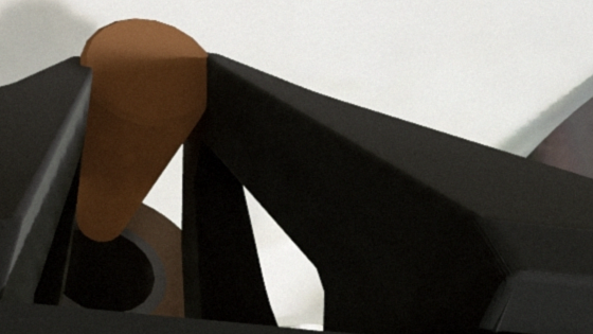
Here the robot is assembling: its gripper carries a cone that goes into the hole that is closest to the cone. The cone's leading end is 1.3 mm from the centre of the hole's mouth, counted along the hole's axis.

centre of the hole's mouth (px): (102, 268)
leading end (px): (99, 224)
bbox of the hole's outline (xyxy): [48, 228, 154, 312]
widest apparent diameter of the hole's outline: 108 px
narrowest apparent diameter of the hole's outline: 80 px
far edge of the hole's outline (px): (114, 232)
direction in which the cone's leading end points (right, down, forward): [-0.21, 0.57, 0.80]
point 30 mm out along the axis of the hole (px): (155, 121)
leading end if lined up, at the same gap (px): (104, 263)
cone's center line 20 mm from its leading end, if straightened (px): (131, 130)
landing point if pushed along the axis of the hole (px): (97, 229)
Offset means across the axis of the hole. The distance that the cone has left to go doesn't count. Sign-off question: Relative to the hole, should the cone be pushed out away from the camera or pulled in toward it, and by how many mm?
In toward the camera, 8 mm
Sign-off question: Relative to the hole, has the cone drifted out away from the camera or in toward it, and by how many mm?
Out away from the camera, 8 mm
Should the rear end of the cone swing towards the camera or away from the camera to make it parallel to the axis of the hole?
away
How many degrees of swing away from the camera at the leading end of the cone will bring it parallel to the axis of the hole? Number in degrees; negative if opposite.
-16
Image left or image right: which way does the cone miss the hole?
Image left
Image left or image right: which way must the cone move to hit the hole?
Image right
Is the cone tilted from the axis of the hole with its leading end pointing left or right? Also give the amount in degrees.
0°
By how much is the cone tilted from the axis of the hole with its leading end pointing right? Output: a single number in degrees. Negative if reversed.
0
